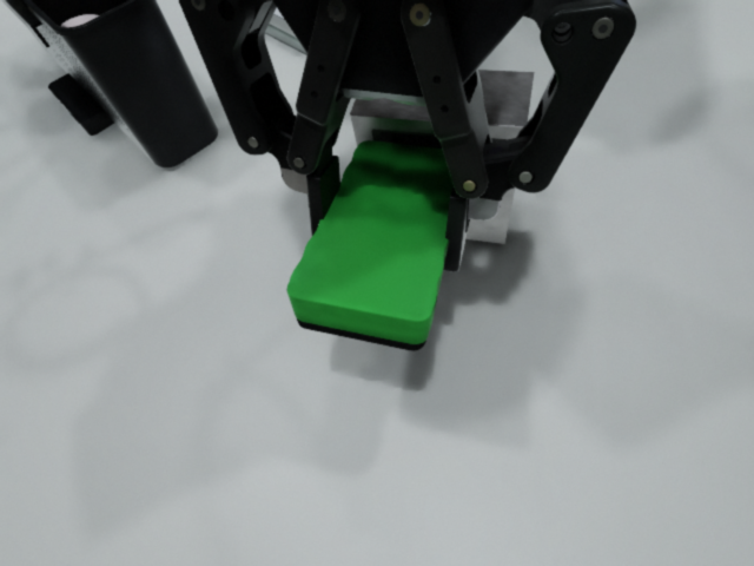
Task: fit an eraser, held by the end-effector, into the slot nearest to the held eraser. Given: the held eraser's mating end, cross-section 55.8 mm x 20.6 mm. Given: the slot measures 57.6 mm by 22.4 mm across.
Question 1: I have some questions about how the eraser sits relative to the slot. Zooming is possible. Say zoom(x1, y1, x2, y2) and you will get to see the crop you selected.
zoom(270, 90, 580, 400)
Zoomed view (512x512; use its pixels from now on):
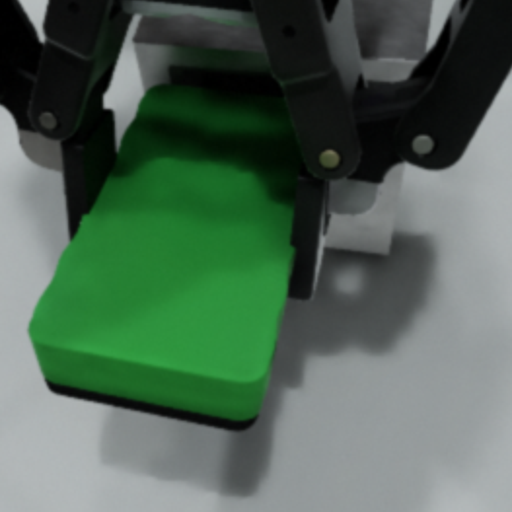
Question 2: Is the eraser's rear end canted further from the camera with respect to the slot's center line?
no
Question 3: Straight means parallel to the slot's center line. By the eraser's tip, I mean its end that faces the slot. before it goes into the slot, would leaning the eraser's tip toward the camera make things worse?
no
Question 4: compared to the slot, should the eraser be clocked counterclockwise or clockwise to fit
counterclockwise
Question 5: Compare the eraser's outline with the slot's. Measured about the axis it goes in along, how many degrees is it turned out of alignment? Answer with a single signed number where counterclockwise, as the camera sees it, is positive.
-2 degrees
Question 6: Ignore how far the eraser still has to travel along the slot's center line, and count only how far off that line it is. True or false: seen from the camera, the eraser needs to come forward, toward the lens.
True
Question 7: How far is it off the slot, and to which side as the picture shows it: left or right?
10.5 mm to the left
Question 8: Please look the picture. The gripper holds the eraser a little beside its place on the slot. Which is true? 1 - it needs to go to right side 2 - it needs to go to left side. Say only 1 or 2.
1
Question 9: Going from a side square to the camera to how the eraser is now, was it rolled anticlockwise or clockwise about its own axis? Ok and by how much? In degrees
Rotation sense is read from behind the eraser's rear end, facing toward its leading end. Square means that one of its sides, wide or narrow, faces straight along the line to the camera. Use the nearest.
16 deg anticlockwise
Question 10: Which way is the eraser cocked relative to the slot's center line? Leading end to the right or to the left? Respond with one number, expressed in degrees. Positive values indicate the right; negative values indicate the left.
3
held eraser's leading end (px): (238, 118)
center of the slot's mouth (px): (277, 105)
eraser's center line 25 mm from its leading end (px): (219, 170)
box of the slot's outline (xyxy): [182, 71, 378, 138]
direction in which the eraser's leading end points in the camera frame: [0.27, -0.75, 0.60]
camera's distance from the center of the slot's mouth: 24.3 cm
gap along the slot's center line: 3.2 mm
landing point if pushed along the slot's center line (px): (240, 110)
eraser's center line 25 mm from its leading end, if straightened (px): (220, 182)
